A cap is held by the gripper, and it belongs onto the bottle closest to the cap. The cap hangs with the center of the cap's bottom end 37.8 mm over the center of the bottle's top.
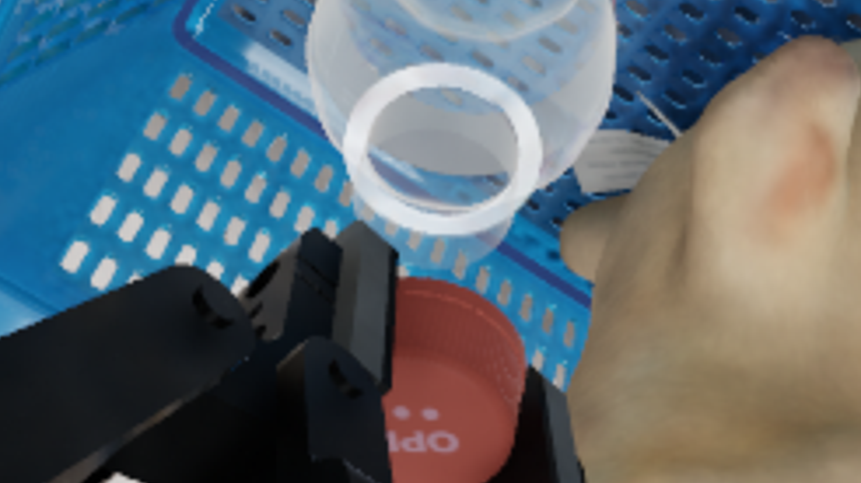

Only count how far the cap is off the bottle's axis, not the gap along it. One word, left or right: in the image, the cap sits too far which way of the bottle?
right

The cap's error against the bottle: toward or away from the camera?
Away

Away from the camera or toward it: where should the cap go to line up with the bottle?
Toward it

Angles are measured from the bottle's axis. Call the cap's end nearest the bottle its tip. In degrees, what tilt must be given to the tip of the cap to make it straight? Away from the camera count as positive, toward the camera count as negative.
+6°

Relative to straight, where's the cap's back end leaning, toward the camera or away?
It's leaning away from the camera.
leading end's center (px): [425, 355]
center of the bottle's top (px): [441, 155]
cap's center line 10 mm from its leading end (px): [414, 405]
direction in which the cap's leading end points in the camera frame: [0.14, -0.58, 0.80]
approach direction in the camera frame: [0.09, -0.50, 0.86]
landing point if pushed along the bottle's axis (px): [448, 218]
